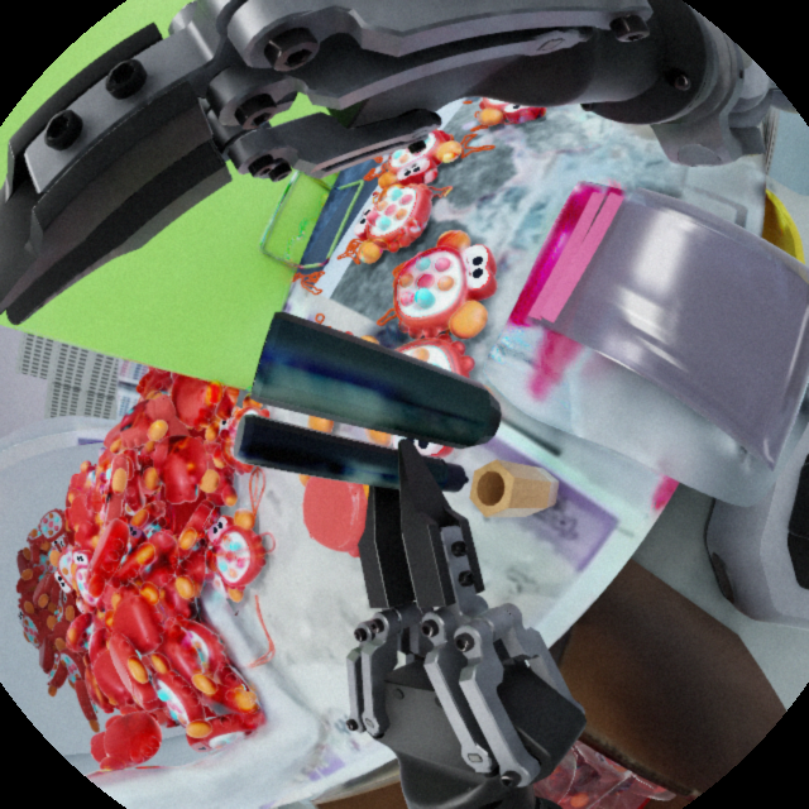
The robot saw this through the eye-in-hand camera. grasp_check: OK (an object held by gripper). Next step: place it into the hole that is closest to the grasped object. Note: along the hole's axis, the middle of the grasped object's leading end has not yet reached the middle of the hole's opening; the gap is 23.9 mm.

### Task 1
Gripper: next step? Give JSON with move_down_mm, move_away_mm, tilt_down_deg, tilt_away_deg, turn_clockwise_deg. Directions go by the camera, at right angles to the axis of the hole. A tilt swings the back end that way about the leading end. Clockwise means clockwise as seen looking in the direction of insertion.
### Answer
{"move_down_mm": 2.8, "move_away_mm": 4.6, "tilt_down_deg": 1, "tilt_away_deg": 1, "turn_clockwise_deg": 0}

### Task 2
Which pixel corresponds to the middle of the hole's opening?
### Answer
[490, 488]

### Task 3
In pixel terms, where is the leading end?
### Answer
[467, 480]

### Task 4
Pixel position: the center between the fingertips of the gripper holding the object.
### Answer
[391, 444]

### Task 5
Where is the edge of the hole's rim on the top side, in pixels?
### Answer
[492, 470]

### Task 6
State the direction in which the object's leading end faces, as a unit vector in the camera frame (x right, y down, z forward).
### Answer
[0.77, 0.25, 0.59]

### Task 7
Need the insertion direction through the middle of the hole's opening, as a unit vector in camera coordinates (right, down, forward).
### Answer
[0.78, 0.24, 0.57]

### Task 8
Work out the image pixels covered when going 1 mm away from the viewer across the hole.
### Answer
1.5

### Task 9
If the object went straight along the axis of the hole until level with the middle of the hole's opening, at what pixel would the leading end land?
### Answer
[498, 483]

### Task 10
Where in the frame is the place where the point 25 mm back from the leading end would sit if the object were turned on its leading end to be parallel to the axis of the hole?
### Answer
[427, 474]

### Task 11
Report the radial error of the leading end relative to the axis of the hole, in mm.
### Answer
5 mm
